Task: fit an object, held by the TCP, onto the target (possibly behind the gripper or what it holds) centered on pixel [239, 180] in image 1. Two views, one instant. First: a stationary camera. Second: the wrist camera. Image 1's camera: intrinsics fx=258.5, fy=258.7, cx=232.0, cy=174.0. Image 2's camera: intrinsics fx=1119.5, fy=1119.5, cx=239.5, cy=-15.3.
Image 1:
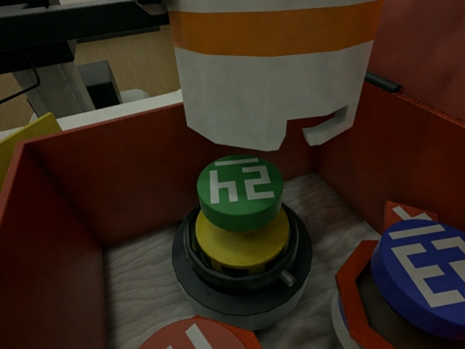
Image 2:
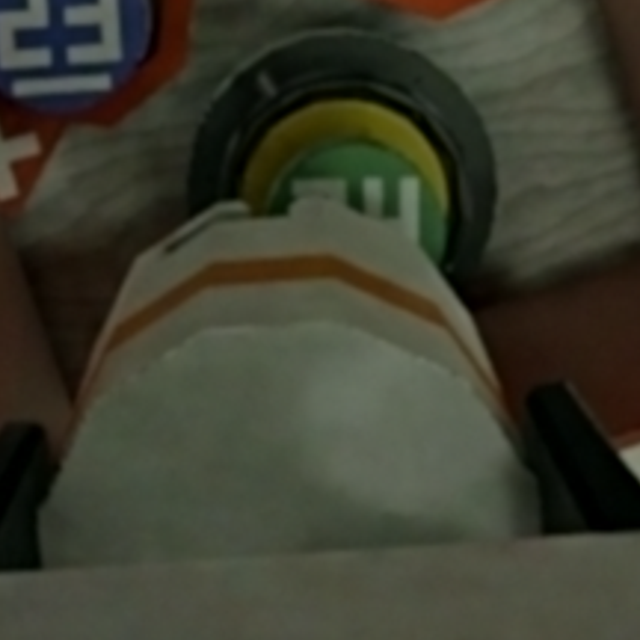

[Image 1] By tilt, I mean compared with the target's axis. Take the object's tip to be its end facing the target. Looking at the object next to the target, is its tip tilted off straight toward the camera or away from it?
Its tip is tilted off toward the camera.
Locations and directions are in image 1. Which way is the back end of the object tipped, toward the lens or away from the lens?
Away from the lens
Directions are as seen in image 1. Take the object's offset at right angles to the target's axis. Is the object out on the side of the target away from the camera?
Yes
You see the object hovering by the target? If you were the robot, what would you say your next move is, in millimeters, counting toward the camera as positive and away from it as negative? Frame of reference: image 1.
+21.1 mm
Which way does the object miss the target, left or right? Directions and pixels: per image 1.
right
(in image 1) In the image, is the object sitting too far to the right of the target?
Yes
